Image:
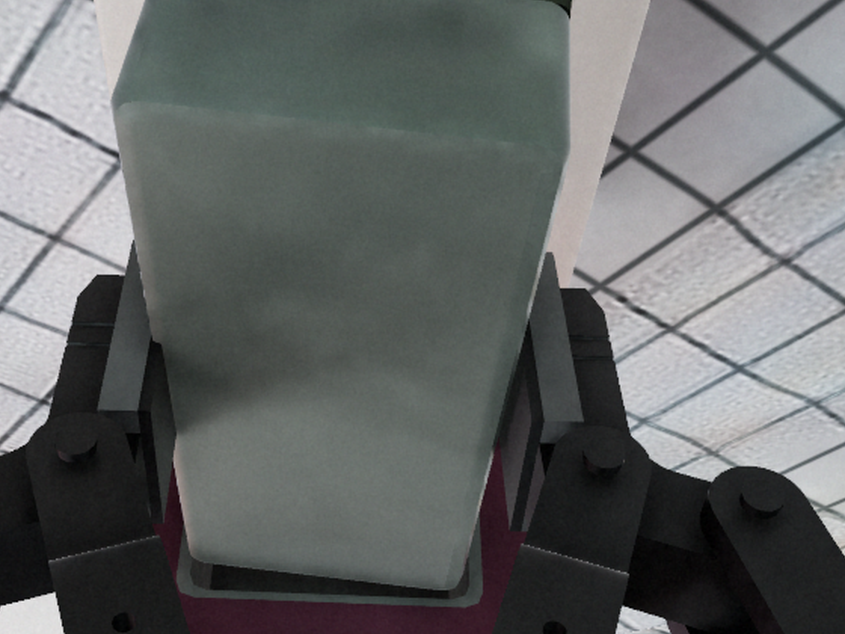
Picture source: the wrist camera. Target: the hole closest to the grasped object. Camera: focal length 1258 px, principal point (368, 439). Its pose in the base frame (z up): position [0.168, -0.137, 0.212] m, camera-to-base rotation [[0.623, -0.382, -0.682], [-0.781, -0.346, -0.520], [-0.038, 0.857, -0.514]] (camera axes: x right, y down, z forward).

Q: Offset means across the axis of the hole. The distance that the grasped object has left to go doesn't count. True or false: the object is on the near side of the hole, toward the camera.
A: False

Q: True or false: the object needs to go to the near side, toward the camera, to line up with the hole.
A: True

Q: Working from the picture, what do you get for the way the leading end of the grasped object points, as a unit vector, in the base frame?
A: [-0.81, -0.59, 0.00]

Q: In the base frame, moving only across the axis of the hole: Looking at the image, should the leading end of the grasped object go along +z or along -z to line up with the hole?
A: +z

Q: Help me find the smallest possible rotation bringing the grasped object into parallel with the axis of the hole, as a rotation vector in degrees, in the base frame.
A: [0, 0, 0]

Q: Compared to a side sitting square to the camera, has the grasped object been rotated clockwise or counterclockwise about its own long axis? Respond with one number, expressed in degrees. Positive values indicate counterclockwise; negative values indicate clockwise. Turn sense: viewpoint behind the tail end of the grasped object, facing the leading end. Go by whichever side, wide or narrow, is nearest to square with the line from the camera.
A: -4.8

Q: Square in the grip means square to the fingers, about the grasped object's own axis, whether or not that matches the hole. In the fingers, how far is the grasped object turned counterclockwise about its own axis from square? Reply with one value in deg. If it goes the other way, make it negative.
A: -6.0

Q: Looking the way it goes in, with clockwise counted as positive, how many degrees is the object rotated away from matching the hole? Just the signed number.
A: +4.9

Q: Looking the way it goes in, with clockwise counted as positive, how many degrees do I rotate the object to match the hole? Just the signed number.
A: -4.9

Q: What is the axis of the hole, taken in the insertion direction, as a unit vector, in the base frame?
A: [-0.81, -0.59, 0.00]
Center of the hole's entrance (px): (332, 516)
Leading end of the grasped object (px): (333, 506)
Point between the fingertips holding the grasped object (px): (341, 311)
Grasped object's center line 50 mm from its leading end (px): (339, 349)
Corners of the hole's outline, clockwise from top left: (204, 437), (466, 448), (469, 599), (189, 589)
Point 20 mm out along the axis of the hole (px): (335, 461)
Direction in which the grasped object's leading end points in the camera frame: [-0.04, 0.52, 0.86]
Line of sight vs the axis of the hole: 27.4°
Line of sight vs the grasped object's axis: 28.0°
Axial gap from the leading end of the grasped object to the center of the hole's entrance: 0.5 mm
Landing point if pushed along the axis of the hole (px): (333, 508)
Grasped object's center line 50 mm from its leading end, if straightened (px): (339, 349)
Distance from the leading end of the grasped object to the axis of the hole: 1.7 mm
